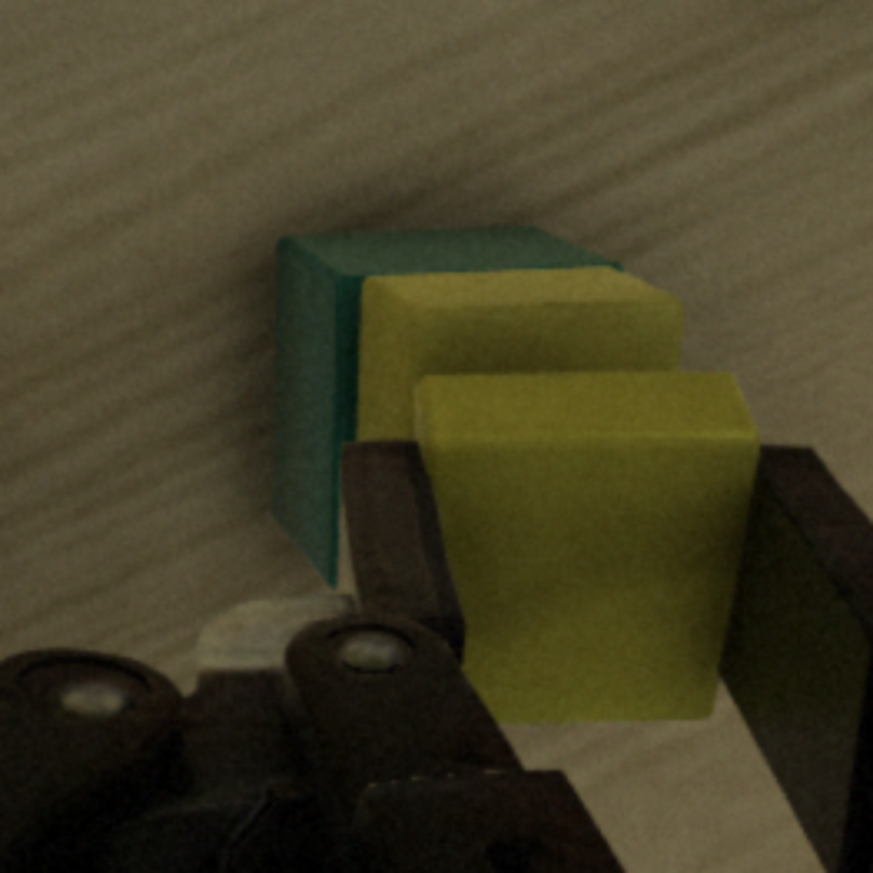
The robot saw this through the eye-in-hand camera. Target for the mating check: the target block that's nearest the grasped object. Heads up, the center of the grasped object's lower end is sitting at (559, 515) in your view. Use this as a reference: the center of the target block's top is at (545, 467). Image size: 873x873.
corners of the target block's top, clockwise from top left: (414, 309), (690, 297), (666, 612), (401, 636)
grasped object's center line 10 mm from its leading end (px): (577, 583)
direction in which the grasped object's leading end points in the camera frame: [-0.03, -0.55, 0.84]
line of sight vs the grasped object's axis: 38°
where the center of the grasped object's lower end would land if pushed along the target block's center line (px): (521, 485)
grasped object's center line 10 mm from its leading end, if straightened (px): (606, 552)

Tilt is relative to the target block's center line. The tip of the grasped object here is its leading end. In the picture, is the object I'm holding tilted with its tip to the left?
No

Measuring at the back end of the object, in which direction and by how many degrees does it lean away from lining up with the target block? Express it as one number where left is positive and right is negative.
+13°

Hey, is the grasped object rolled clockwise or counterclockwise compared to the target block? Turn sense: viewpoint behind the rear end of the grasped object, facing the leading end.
counterclockwise

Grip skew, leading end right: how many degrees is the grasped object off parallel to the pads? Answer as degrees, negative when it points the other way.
0

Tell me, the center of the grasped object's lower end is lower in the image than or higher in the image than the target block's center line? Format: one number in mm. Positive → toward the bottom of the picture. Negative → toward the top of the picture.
1.6

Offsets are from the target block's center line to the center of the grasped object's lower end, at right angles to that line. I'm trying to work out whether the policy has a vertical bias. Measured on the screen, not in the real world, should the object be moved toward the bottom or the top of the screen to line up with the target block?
Top

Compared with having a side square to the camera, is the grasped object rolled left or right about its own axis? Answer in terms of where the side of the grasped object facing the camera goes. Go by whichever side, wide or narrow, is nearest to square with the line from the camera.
right

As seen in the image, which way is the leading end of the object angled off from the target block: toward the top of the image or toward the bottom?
top

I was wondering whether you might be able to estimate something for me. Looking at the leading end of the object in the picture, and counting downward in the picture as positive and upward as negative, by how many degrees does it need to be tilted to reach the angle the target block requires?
+18°

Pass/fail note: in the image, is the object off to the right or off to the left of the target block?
Off to the left

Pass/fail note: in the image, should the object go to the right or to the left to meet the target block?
To the right
